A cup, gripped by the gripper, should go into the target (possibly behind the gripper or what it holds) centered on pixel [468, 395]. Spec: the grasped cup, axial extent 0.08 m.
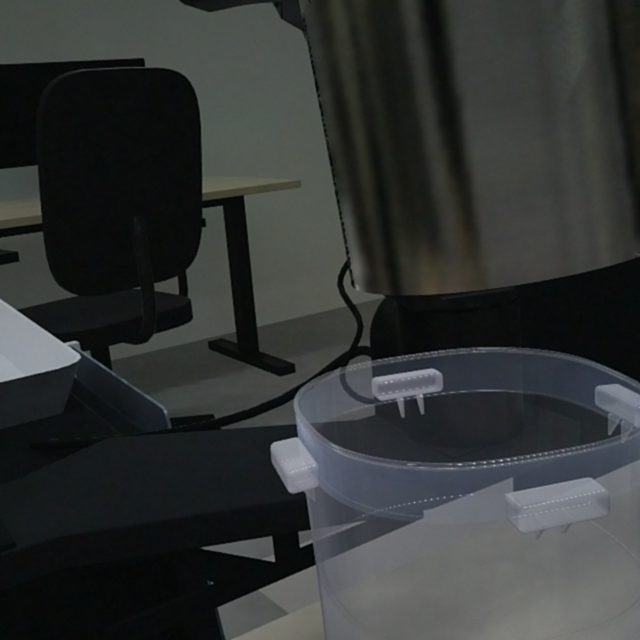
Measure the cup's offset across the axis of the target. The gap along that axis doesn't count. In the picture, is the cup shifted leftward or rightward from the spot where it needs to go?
It's shifted rightward.

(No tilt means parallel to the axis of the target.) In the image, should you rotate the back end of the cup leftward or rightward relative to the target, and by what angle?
Rightward, 6°

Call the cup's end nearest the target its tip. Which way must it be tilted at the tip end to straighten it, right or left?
left
